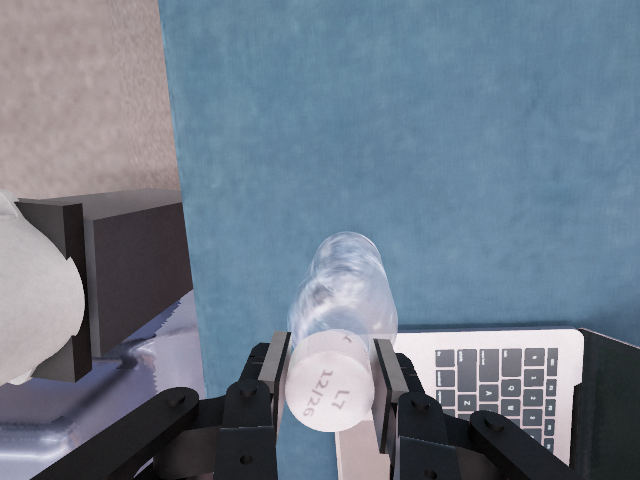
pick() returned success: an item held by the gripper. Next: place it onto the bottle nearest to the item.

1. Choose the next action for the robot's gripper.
Swing the item's back end 4° left, pivoting on its leading end. Move the item 3.0 mm right. Then slide it straight on.

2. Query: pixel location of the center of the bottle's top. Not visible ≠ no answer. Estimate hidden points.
(338, 357)

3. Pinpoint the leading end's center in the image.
(329, 368)

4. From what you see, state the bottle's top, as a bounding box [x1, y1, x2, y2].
[308, 329, 369, 385]

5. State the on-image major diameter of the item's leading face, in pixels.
81

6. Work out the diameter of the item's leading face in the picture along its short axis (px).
74

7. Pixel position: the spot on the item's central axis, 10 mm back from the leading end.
(329, 383)

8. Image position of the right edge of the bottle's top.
(369, 362)

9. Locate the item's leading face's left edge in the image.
(289, 363)

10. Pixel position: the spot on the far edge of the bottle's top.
(334, 385)

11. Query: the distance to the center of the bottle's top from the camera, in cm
16.6 cm

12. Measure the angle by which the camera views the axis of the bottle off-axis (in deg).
29

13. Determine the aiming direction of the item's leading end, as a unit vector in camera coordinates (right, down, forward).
[0.03, -0.19, 0.98]

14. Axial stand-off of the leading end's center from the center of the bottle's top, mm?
10.7 mm

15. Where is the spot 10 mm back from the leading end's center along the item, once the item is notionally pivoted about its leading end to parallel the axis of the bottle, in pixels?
(327, 383)

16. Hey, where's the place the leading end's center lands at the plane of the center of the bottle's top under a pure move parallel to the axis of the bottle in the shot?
(331, 355)
